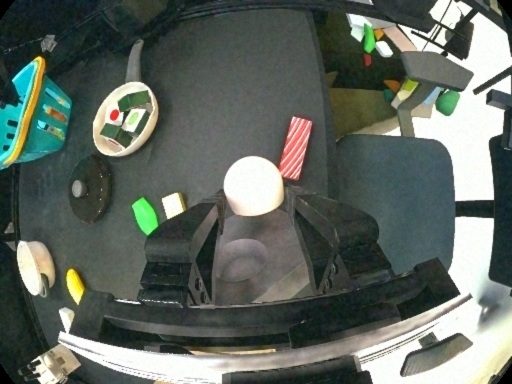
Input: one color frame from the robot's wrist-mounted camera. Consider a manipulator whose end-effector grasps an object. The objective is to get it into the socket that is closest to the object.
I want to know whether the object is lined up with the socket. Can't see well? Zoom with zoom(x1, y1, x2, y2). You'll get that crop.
zoom(160, 100, 370, 310)
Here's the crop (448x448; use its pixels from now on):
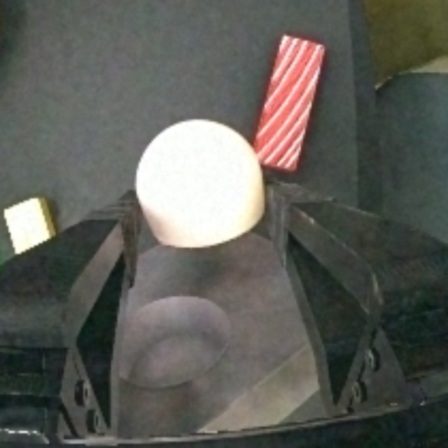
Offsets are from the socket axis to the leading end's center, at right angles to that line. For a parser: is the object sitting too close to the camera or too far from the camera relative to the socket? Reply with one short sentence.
It is too far from the camera.
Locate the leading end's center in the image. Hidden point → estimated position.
(208, 218)
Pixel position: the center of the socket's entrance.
(167, 337)
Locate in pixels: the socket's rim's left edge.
(107, 353)
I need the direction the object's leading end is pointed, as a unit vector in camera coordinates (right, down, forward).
[0.21, 0.88, 0.43]
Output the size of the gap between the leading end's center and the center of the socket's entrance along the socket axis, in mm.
28.5 mm
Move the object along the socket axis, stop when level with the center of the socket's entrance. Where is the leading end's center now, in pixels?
(224, 286)
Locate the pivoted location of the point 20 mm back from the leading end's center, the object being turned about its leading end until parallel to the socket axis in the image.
(194, 161)
